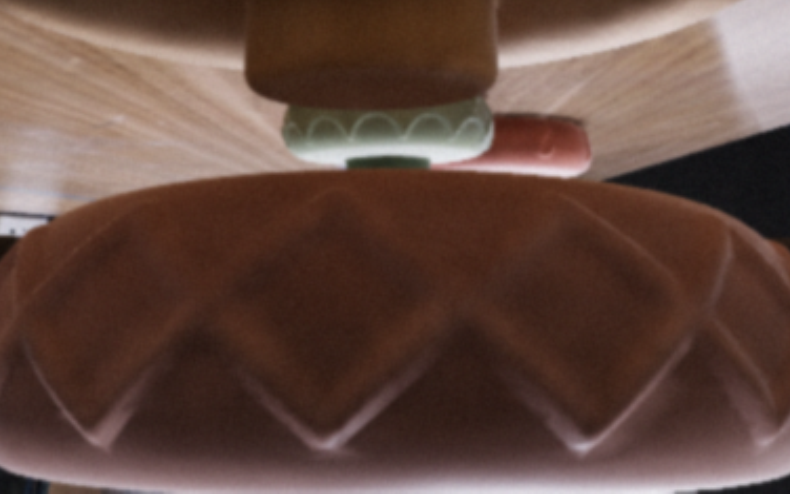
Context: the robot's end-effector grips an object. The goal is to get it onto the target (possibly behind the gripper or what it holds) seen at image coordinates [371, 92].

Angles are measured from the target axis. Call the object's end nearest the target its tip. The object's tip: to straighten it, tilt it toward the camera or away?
Toward, by 9°.

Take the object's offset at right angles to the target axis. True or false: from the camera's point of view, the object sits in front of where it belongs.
False

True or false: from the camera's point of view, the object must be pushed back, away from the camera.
False

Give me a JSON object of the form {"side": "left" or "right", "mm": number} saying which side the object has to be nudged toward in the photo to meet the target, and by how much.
{"side": "left", "mm": 3}

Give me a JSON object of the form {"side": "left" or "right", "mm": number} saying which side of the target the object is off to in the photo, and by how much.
{"side": "right", "mm": 3}
